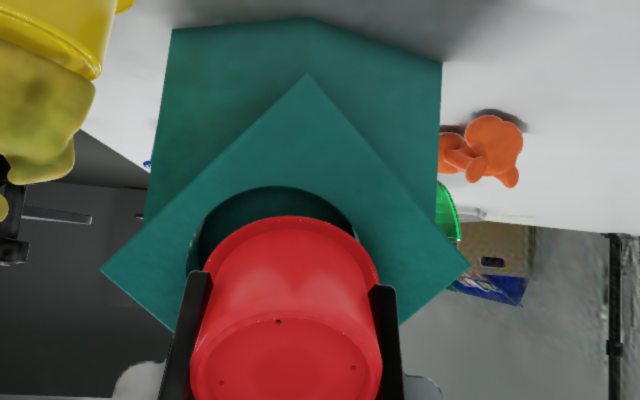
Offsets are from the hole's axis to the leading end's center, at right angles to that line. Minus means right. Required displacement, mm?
6 mm

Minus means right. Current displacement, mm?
-6 mm

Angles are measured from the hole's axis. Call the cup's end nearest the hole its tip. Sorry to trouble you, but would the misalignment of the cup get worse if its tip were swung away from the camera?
No

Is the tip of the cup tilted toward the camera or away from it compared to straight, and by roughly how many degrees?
Toward the camera, 9°

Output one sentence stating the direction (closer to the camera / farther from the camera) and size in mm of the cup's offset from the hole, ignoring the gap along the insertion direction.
The cup is 5 mm farther from the camera.

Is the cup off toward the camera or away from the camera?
away from the camera

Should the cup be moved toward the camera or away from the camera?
toward the camera
